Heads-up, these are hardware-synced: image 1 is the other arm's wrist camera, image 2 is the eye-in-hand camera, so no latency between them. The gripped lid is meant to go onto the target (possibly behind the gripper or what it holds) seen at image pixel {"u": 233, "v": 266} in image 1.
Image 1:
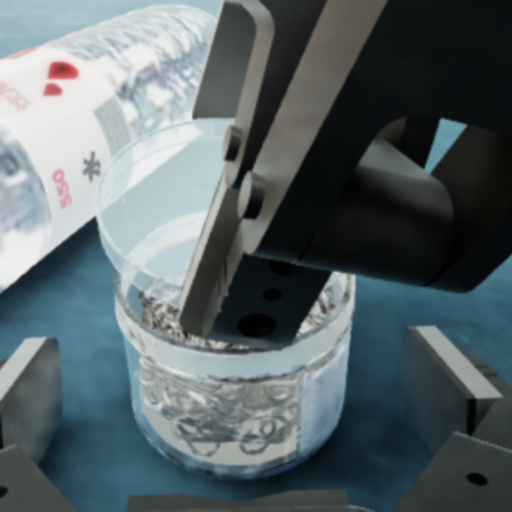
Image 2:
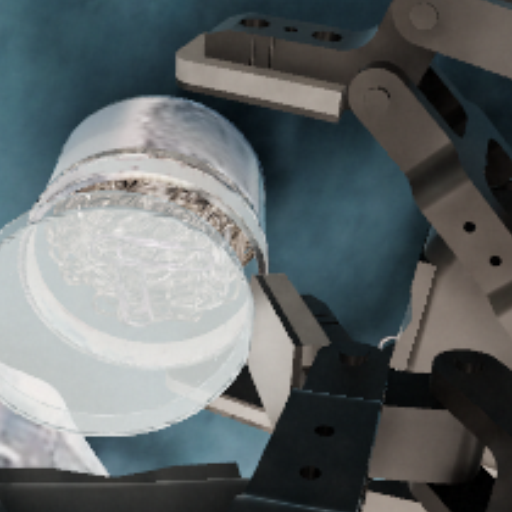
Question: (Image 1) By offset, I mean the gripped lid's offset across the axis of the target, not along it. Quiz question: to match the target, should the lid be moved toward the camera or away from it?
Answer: Toward it

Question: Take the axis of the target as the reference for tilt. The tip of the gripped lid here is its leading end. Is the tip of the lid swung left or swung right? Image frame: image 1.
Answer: It's swung left.

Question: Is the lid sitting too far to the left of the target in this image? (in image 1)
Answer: Yes

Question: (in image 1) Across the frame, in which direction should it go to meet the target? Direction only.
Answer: right

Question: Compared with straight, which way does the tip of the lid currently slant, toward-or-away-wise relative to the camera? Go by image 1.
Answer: Away from the camera
